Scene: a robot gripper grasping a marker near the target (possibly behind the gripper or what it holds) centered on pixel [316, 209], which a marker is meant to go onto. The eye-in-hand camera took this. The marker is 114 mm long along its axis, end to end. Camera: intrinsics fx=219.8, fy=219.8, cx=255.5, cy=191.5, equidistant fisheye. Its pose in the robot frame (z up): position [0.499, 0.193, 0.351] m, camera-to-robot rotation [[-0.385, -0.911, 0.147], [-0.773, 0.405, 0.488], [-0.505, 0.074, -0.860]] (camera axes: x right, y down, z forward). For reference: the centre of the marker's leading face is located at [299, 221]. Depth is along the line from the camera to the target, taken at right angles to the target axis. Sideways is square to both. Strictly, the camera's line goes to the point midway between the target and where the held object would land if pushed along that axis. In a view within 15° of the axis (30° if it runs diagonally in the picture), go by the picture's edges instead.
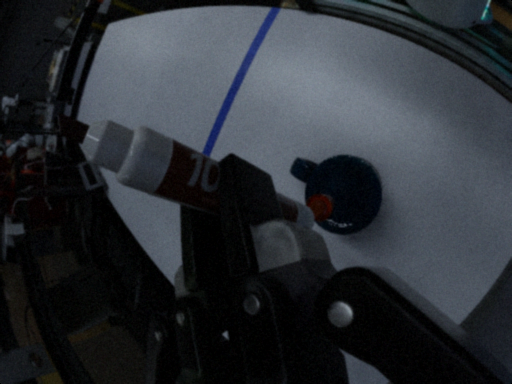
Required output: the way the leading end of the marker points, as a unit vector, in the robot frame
[-0.41, -0.03, -0.91]
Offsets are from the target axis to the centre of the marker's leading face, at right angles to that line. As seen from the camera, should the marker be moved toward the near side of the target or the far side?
near
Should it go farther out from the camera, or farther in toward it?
Farther in toward the camera, 3.4 mm.
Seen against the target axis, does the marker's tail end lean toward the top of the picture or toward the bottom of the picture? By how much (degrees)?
up, 24.1°
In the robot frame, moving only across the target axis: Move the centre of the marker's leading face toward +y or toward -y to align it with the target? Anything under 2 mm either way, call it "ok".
-y
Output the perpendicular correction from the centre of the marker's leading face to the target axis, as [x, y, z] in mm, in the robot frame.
[1.6, -3.2, 0.0]
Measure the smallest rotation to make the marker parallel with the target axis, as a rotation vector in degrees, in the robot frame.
[2, -24, 0]
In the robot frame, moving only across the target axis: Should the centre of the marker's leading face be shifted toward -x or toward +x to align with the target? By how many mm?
+x, 1.6 mm
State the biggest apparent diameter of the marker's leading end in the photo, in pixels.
33 px
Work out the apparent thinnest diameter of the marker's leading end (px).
28 px
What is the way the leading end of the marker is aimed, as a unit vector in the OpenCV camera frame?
[0.64, 0.29, 0.71]
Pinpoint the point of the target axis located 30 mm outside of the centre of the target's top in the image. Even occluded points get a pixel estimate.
[302, 217]
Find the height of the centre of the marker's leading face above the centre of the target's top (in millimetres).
27.0 mm
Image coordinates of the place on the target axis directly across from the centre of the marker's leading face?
[303, 216]
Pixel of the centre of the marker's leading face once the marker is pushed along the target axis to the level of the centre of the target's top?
[313, 213]
